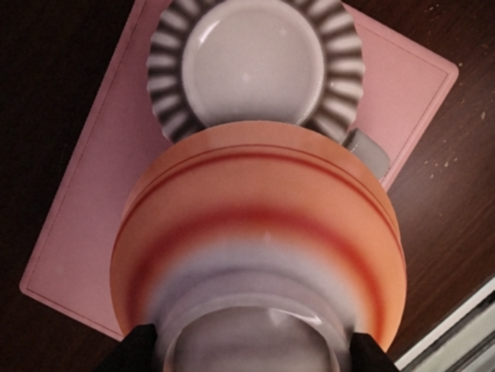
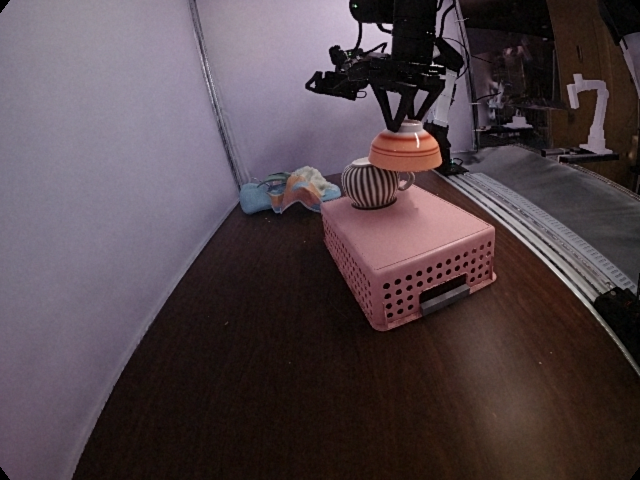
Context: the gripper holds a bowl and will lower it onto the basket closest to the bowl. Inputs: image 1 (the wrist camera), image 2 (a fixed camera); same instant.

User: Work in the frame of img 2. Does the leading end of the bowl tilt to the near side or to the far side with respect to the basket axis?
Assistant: Far side

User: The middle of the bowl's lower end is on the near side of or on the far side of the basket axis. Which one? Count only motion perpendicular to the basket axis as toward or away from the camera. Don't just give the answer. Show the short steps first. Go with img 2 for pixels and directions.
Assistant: Img 2: leading end at (405, 159), basket at (394, 211)
Img 1: leading end at (256, 259), basket at (217, 191)
Let g be the gap along the axis, d the offset away from img 2's camera, and s the offset to the right in img 2
s ≈ 26.1 mm
In img 2 it looks 79.1 mm out along the axis: 0.91 g + 0.41 d - 0.01 s = 79.1
In img 1 it looks 14.1 mm out along the axis: 0.24 g - 0.92 d + 0.32 s = 14.1
Solving: g = 80.6 mm, d = 14.8 mm
Answer: Far side

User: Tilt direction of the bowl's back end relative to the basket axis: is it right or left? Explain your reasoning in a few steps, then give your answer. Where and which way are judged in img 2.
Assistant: Leading end at (405, 159)
50 mm back along its center line: (404, 127)
If it were straight, that would be at (400, 127)
The difference has a component of 3.8 px right
At about 0.66 px/mm, that's 3.8 / 0.66 = 5.8 mm
Its back end leans asin(5.8 / 50) = 7° that way, so its leading end points left
Answer: Right
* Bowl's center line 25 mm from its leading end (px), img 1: (254, 297)
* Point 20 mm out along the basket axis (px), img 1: (212, 198)
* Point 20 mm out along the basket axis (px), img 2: (393, 200)
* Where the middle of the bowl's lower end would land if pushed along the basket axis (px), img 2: (409, 206)
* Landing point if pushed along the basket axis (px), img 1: (260, 210)

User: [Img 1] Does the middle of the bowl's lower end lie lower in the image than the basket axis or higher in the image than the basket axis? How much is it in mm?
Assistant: 12.5 mm lower

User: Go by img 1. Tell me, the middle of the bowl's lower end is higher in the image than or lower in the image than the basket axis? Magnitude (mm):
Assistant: 12.5 mm lower
